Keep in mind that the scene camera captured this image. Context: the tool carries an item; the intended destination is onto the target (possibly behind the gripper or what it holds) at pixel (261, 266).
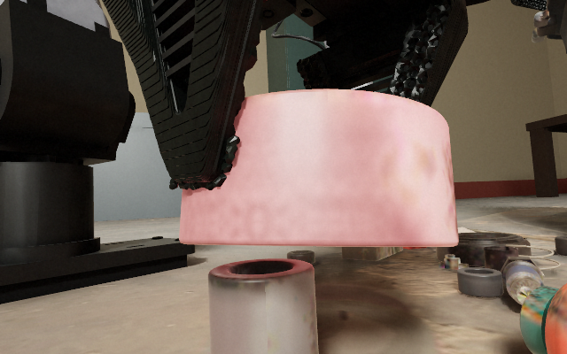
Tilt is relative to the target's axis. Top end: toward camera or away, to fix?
toward
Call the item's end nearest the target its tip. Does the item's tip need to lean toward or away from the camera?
It needs to lean away from the camera.
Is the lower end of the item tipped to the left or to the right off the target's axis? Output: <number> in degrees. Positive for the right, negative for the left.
-3
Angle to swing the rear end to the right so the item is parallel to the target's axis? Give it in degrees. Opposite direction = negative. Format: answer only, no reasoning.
-3
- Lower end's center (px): (313, 244)
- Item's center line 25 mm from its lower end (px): (313, 155)
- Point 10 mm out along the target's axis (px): (259, 229)
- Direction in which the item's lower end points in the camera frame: [-0.01, 0.98, -0.19]
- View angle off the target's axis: 80°
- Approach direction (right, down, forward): [0.05, 1.00, -0.08]
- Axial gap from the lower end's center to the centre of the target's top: 5 mm
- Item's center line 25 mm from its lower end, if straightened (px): (308, 153)
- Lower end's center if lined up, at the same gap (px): (260, 248)
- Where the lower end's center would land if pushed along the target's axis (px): (314, 263)
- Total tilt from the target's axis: 7°
